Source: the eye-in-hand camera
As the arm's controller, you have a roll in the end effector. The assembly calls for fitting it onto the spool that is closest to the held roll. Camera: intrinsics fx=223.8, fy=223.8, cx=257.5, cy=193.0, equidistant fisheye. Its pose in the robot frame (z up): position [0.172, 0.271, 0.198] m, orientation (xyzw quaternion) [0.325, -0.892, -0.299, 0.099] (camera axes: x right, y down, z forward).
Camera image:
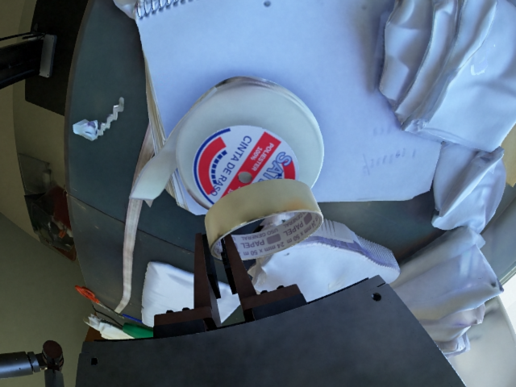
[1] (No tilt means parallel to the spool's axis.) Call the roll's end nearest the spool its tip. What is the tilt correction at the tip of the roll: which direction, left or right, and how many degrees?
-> Right, 18°
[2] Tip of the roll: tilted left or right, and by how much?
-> Left by 18°
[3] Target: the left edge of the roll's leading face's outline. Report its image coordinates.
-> (205,224)
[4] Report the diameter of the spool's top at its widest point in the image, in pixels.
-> 108
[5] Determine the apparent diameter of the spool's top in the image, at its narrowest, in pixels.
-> 92
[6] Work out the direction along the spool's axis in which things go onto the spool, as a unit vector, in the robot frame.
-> [0.00, 0.00, -1.00]
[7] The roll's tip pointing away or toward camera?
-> toward
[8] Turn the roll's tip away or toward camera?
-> away
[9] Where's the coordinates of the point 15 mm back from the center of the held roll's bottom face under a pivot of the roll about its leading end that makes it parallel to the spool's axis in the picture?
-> (259,227)
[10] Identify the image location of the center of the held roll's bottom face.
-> (259,212)
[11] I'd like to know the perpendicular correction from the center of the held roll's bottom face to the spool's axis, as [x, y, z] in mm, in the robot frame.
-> [20.1, -6.9, 0.0]
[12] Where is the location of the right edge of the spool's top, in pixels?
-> (300,181)
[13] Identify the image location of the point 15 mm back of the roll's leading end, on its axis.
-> (265,231)
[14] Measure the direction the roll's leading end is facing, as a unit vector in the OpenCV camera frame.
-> [-0.27, -0.82, 0.51]
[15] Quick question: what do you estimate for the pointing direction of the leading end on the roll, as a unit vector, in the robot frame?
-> [0.44, -0.09, -0.89]
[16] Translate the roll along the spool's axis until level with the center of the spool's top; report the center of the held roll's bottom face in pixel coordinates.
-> (260,197)
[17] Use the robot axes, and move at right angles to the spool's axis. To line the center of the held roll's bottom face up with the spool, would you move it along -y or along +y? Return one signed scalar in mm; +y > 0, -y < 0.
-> -6.9
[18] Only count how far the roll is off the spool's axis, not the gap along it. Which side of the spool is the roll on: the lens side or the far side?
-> the far side
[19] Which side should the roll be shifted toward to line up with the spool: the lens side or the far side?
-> the lens side
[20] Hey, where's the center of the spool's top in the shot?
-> (245,177)
